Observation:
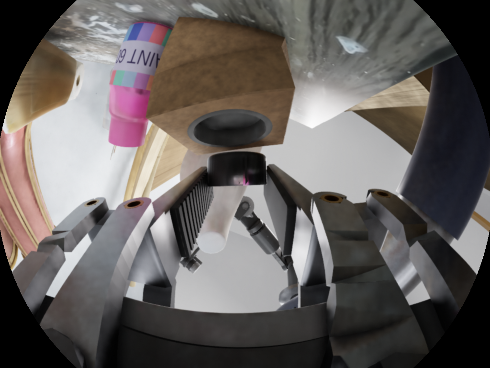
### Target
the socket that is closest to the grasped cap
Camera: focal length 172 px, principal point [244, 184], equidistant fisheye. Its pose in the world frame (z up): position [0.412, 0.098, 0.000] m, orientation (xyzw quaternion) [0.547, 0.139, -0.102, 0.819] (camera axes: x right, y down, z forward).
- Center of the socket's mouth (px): [230, 132]
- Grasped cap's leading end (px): [236, 156]
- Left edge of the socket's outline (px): [194, 135]
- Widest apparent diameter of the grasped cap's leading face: 58 px
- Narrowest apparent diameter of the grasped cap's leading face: 10 px
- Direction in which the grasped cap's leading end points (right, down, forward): [-0.04, -1.00, 0.00]
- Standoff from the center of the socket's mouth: 8.0 mm
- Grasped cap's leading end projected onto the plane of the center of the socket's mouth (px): [235, 144]
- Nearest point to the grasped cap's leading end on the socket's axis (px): [231, 146]
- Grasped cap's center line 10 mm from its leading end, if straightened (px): [238, 172]
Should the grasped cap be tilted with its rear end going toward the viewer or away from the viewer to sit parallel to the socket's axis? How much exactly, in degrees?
8° toward
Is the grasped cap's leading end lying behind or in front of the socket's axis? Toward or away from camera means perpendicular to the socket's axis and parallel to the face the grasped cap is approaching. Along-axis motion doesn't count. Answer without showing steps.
Behind
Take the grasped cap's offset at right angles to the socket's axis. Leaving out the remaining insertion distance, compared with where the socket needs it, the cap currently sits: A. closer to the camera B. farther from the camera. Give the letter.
B
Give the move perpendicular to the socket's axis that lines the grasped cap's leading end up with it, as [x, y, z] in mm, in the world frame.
[-4.6, 15.6, -7.8]
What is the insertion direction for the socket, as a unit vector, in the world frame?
[-0.38, -0.50, -0.77]
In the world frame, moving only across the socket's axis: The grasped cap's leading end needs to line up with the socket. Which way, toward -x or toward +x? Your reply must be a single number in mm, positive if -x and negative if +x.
+4.6
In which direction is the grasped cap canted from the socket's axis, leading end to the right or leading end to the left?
Right
